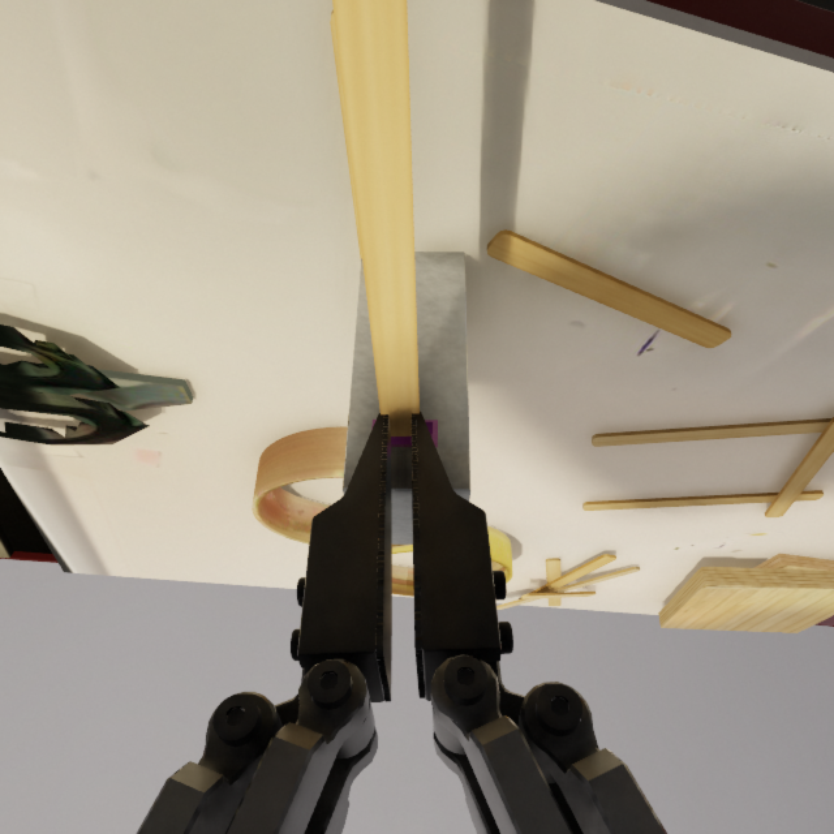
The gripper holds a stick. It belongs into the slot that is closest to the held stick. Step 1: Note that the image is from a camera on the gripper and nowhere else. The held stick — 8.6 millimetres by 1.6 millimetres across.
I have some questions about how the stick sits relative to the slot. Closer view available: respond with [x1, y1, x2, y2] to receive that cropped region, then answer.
[310, 350, 450, 490]
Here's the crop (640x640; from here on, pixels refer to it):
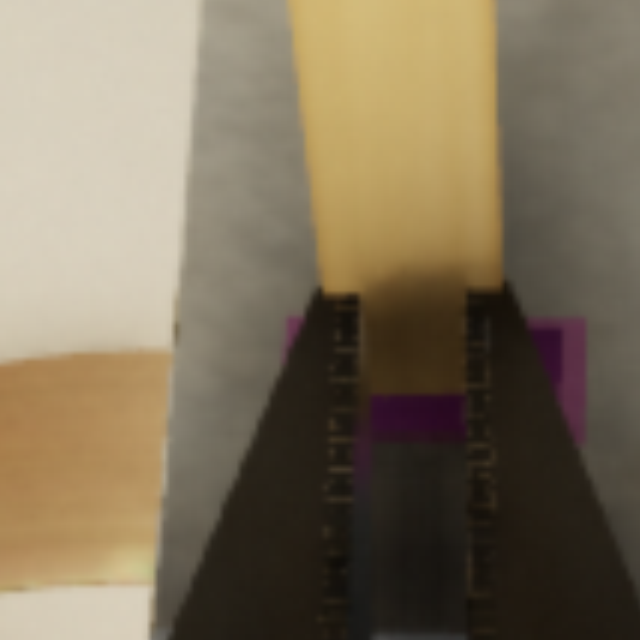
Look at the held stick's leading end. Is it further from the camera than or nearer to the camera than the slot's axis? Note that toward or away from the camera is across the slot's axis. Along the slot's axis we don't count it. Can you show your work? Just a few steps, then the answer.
Leading end at (419, 380), slot at (433, 379)
Gap along the axis ≈ 2.9 mm
Pushed straight in, it lands at (421, 408)
Its miss has a component of 27.9 px nearer to the camera
Scale that way ≈ 17.08 px/mm
Offset = 27.9 / 17.08 = 1.6 mm
Answer: nearer
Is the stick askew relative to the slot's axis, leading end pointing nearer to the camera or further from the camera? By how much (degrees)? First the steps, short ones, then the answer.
Leading end at (419, 380)
20 mm back along its center line: (402, 138)
If it were straight, that would be at (404, 166)
The difference has a component of 28.7 px further from the camera
At about 18.68 px/mm, that's 28.7 / 18.68 = 1.5 mm
Its rear end leans asin(1.5 / 20) = 4° that way, so its leading end points nearer to the camera
Answer: 4 degrees nearer
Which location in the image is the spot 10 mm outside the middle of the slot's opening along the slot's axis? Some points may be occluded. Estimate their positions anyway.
(427, 281)
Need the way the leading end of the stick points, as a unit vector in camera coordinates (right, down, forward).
[0.02, 0.57, 0.82]
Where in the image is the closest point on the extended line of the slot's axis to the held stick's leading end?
(432, 351)
